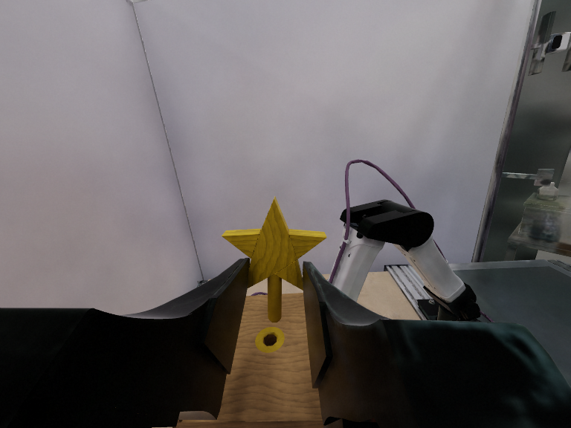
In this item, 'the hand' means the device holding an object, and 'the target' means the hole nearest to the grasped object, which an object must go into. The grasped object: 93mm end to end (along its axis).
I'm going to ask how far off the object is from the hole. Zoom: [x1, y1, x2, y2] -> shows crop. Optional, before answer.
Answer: [220, 260, 330, 370]
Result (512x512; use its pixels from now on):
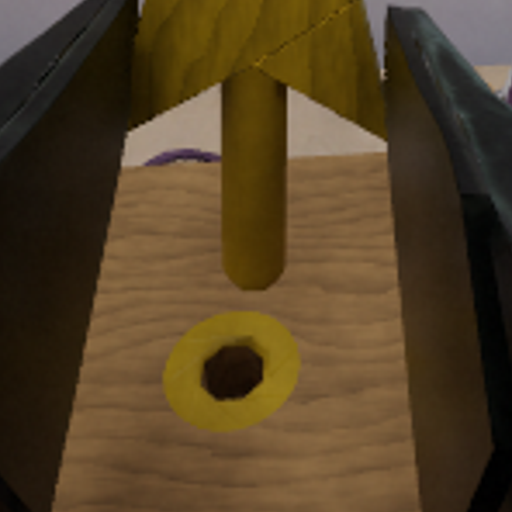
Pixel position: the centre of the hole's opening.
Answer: [231, 367]
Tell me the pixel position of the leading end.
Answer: [254, 274]
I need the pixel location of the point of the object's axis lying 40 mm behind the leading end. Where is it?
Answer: [254, 52]
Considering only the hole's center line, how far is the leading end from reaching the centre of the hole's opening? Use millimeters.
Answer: 26.0 mm
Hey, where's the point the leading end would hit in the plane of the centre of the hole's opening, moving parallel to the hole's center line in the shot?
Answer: [271, 395]
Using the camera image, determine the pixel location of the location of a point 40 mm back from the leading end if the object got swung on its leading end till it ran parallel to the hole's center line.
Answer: [224, 62]
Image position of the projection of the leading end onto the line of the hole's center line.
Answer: [213, 249]
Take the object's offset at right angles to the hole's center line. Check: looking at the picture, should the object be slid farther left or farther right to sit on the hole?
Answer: Farther left
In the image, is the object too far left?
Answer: No
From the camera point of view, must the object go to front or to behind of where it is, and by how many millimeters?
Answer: To behind, 7.2 mm
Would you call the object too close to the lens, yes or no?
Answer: Yes
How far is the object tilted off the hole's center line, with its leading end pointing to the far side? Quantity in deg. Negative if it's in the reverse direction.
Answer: -2
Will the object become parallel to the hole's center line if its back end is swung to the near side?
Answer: Yes
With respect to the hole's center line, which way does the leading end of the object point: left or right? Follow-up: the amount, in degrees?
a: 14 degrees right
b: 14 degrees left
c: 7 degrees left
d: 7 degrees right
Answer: c
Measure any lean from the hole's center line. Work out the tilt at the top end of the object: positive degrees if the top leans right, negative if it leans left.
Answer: +7°
